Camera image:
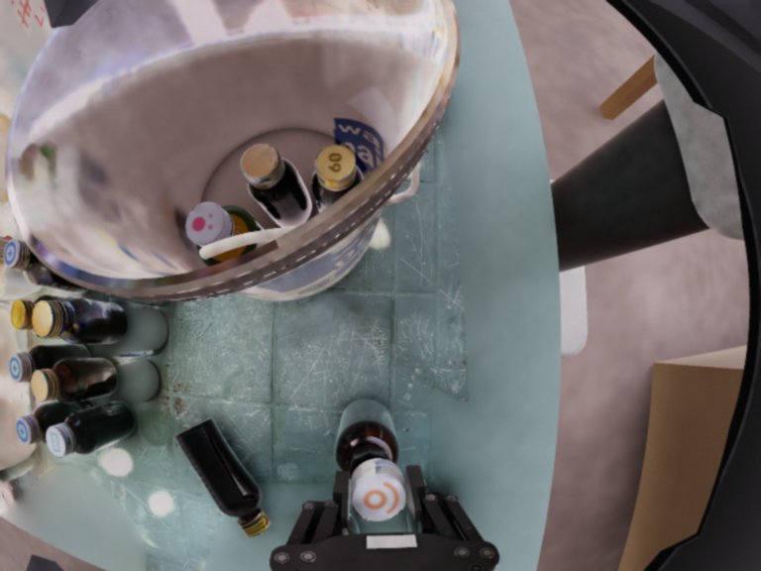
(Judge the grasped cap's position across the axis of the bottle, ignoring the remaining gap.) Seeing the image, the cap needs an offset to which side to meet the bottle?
The left
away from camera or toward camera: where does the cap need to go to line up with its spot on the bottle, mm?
toward camera, 2 mm
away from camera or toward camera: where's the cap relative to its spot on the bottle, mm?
away from camera, 2 mm
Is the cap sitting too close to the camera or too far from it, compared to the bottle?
Too far
